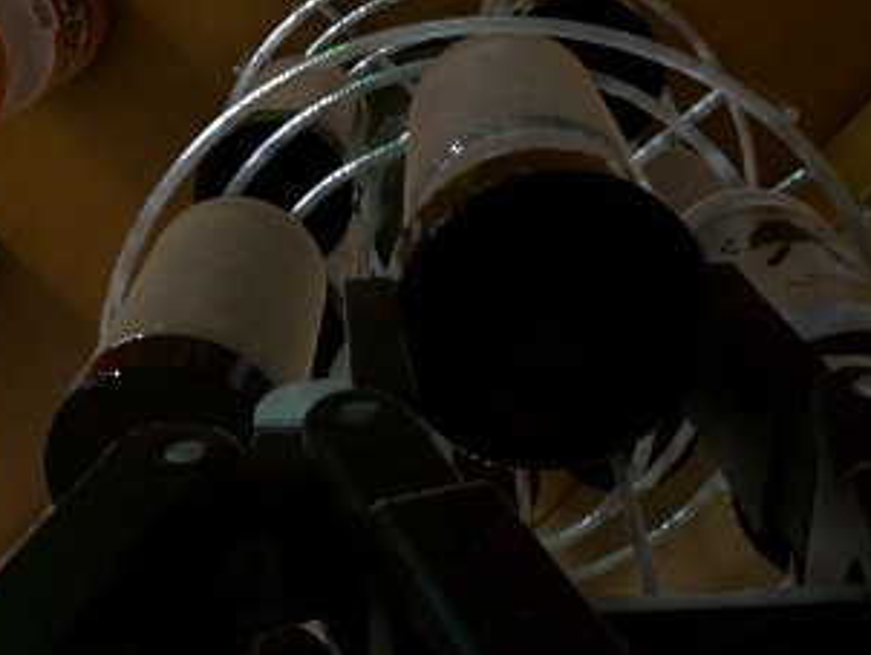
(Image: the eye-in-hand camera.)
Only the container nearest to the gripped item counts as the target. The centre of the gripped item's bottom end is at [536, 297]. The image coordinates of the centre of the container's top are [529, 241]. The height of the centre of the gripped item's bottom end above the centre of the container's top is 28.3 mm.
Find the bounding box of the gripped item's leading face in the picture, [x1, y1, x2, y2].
[383, 146, 689, 433]
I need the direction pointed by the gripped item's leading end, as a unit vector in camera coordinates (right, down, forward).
[-0.02, -0.36, 0.93]
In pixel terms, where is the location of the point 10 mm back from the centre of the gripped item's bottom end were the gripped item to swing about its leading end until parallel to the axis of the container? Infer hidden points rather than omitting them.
[542, 326]
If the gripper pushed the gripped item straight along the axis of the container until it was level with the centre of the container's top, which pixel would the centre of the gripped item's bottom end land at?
[522, 228]
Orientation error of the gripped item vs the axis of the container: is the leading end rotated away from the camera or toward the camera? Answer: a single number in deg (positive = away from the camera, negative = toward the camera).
1.8
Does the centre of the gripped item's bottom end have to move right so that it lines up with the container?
yes
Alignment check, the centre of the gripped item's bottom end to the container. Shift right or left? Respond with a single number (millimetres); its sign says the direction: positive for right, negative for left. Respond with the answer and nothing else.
0.8
